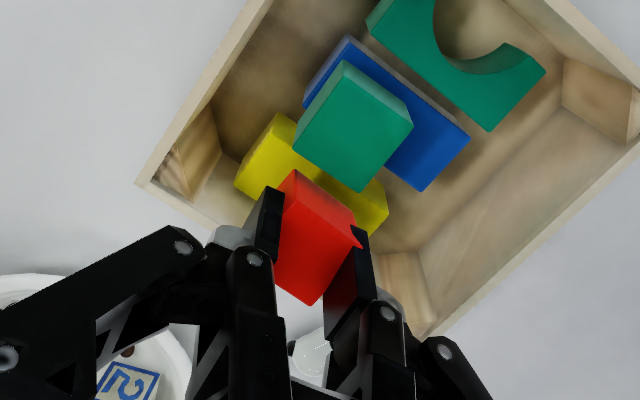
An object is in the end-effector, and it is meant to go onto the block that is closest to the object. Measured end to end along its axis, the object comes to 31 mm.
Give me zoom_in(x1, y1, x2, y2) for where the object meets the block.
zoom_in(200, 0, 530, 330)
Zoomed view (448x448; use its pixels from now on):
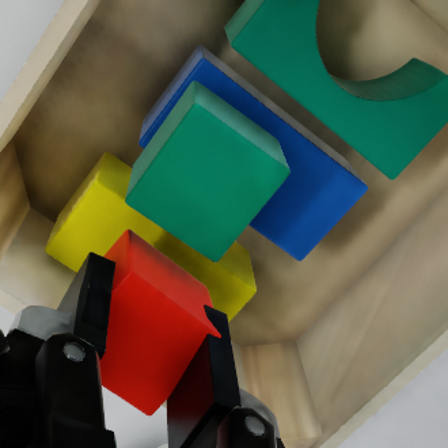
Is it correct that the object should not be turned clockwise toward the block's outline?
Yes
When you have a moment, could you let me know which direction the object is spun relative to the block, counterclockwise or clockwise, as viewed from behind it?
Clockwise
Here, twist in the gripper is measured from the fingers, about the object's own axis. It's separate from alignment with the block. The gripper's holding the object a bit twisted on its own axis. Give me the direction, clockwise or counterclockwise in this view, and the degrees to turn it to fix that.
Counterclockwise, 12°
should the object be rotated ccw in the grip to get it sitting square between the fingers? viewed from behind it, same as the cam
yes
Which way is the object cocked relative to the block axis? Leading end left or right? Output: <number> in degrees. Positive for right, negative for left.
-5
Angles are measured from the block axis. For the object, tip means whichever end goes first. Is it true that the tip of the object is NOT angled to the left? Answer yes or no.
no
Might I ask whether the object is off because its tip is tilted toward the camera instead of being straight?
No
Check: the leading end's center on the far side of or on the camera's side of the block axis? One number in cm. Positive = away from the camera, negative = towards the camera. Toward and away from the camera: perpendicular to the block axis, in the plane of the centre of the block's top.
-0.15
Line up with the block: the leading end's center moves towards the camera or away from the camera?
Away
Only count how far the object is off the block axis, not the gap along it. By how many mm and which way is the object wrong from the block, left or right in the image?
3.6 mm left
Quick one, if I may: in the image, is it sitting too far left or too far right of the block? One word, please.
left
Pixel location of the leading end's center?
(136, 293)
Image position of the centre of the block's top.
(151, 272)
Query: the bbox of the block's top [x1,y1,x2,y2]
[42, 178, 258, 354]
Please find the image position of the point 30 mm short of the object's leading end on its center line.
(141, 346)
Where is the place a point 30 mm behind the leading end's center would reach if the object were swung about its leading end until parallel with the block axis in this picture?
(129, 351)
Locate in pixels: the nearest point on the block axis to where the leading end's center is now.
(149, 299)
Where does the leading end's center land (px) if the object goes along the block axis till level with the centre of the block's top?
(140, 266)
